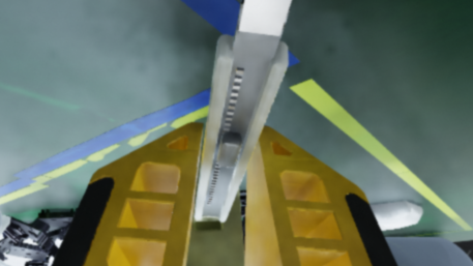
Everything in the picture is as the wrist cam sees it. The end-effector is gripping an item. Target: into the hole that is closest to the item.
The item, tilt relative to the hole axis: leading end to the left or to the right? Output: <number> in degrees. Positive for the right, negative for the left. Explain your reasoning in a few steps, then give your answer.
Leading end at (210, 214)
50 mm back along its center line: (221, 173)
If it were straight, that would be at (217, 186)
The difference has a component of 3.6 px to the right
At about 2.76 px/mm, that's 3.6 / 2.76 = 1.3 mm
Its back end leans asin(1.3 / 50) = 1° that way, so its leading end points to the left
Answer: -1
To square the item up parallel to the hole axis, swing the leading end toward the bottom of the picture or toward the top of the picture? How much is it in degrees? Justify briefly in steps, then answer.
Leading end at (210, 214)
50 mm back along its center line: (221, 173)
If it were straight, that would be at (217, 186)
The difference has a component of 13.4 px toward the top of the picture
At about 2.67 px/mm, that's 13.4 / 2.67 = 5.0 mm
Its back end leans asin(5.0 / 50) = 6° that way, so its leading end points toward the bottom of the picture
Answer: 6° up
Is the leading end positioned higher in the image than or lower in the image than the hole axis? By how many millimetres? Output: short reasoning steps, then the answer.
Leading end at (210, 214), hole at (208, 223)
Gap along the axis ≈ 23.2 mm
Pushed straight in, it lands at (208, 223)
Its miss has a component of 0.0 px toward the bottom of the picture
Scale that way ≈ 1.88 px/mm
Offset = 0.0 / 1.88 = 0.0 mm
Answer: 0.0 mm
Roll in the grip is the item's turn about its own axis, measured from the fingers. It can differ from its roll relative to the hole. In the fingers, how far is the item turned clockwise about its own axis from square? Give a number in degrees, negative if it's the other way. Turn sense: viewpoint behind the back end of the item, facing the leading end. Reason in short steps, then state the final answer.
Across its leading end, its midline runs from (194, 212) to (226, 216)
Square in the fingers, that would run from (194, 213) to (226, 215)
So it's rolled about 2° clockwise
Answer: 2
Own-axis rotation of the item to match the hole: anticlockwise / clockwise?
anticlockwise
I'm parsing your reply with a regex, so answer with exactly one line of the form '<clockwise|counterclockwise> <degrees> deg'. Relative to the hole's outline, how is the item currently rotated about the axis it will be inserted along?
clockwise 8 deg
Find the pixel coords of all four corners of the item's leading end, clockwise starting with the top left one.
(195, 205), (226, 209), (225, 223), (193, 219)
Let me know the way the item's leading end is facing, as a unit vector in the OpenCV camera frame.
[-0.09, 0.49, 0.87]
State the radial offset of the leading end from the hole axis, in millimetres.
0.3
